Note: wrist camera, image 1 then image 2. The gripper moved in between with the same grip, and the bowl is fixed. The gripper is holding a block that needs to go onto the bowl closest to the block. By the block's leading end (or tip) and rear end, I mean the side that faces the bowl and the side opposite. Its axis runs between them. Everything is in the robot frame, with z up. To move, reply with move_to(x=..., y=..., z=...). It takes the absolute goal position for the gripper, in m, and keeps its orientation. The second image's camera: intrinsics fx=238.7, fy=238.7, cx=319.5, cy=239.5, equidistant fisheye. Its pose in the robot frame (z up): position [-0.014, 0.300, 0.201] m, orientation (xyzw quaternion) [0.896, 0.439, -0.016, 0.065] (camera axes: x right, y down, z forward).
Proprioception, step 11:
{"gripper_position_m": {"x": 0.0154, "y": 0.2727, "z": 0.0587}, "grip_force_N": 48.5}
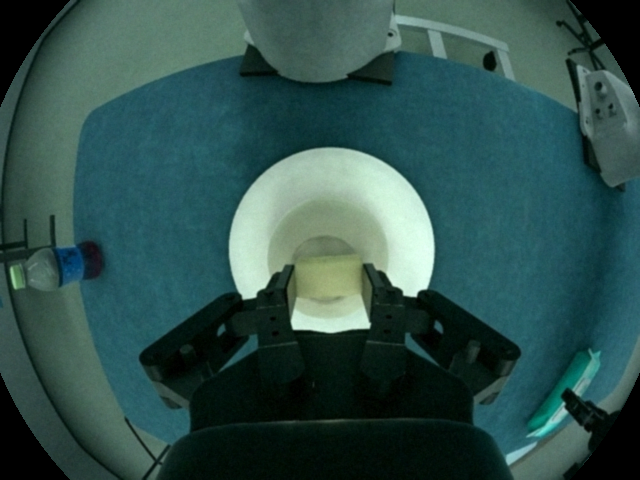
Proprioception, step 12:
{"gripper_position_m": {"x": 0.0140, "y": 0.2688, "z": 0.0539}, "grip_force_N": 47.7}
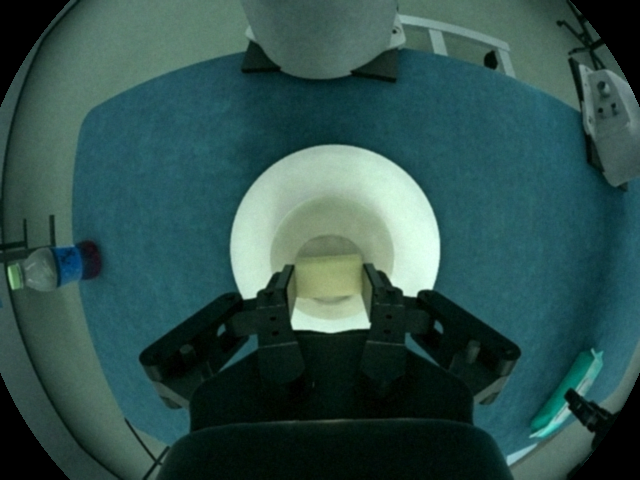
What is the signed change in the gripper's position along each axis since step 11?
{"x": -0.0014, "y": -0.0039, "z": -0.0048}

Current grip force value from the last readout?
47.7 N
